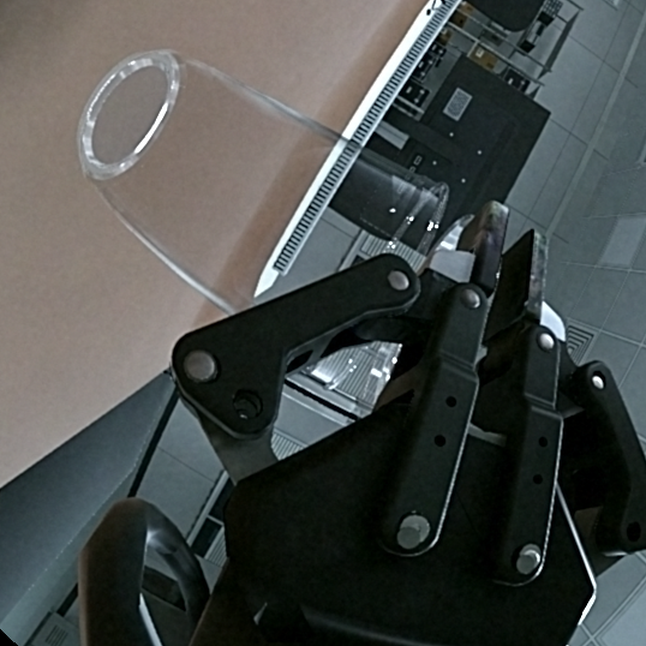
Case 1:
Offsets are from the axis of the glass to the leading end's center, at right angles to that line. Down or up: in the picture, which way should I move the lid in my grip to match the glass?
up
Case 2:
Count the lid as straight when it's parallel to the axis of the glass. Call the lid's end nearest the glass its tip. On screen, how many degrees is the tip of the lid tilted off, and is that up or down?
2°, down
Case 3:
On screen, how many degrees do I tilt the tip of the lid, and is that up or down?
2°, up
